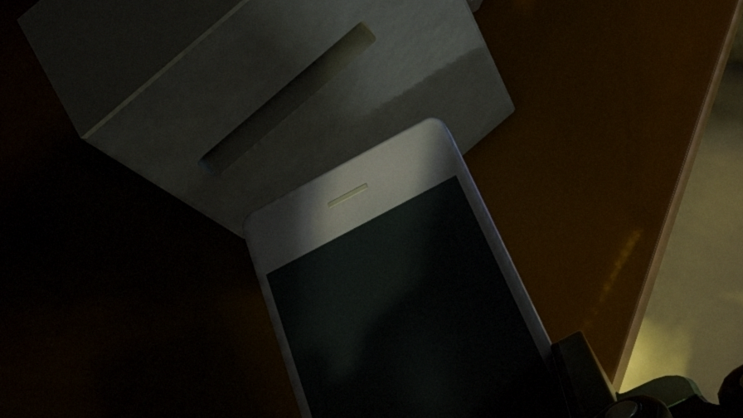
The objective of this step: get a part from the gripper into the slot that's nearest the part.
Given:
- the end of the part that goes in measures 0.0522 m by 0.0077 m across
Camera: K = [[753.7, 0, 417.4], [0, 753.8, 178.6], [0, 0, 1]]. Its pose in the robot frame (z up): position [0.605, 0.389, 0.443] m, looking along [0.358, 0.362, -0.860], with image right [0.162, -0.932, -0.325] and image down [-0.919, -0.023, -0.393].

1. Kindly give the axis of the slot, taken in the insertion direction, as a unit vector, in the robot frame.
[0.69, 0.72, 0.00]
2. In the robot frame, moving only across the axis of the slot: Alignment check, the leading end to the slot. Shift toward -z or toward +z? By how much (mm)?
0.2 mm +z
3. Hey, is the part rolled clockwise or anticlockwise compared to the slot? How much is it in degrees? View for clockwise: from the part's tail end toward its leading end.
0°
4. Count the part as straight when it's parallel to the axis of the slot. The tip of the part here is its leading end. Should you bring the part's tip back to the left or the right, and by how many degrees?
The left, 15°
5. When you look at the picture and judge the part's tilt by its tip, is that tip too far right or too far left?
The tip is too far right.
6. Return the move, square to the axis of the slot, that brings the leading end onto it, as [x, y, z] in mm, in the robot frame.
[0.1, -0.1, 0.2]
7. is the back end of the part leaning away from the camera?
yes
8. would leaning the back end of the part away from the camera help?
no
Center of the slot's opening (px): (288, 99)
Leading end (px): (342, 169)
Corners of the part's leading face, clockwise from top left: (240, 213), (435, 111), (443, 124), (256, 222)
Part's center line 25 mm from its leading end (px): (380, 264)
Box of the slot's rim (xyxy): [194, 19, 377, 177]
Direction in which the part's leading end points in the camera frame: [-0.37, -0.83, 0.42]
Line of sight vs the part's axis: 63°
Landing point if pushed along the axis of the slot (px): (288, 100)
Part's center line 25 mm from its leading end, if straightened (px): (402, 244)
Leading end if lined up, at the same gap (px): (342, 168)
